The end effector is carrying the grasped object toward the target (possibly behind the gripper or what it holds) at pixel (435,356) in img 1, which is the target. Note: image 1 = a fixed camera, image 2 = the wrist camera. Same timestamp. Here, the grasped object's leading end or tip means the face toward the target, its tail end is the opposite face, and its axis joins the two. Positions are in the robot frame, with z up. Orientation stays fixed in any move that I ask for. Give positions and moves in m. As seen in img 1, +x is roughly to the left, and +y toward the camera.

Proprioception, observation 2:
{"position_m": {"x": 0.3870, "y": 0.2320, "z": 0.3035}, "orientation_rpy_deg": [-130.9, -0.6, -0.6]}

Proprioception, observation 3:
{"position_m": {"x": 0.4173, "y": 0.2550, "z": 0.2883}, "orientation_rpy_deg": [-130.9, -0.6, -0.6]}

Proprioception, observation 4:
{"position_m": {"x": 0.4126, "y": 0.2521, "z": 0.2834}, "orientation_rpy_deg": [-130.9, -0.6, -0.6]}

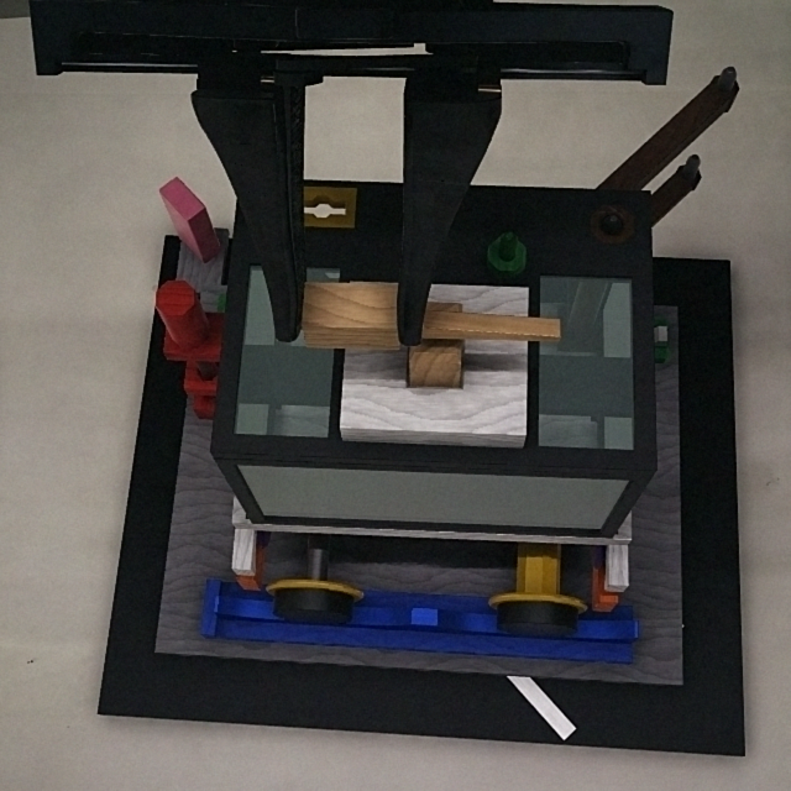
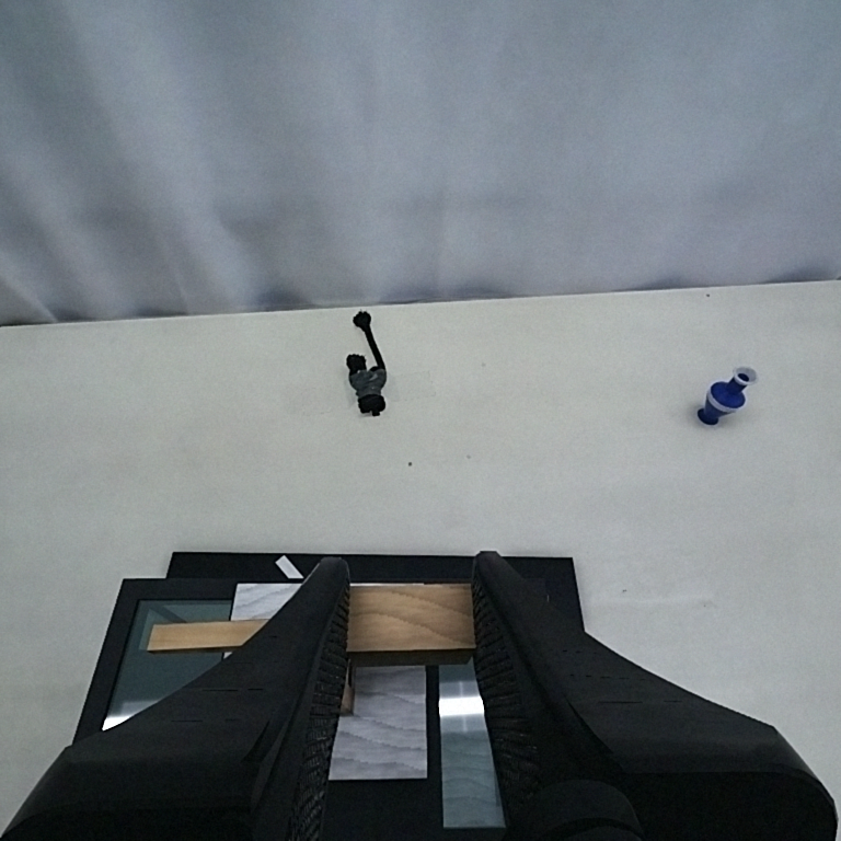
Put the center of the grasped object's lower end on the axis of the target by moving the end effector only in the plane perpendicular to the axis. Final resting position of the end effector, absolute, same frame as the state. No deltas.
{"x": 0.4118, "y": 0.2484, "z": 0.2834}
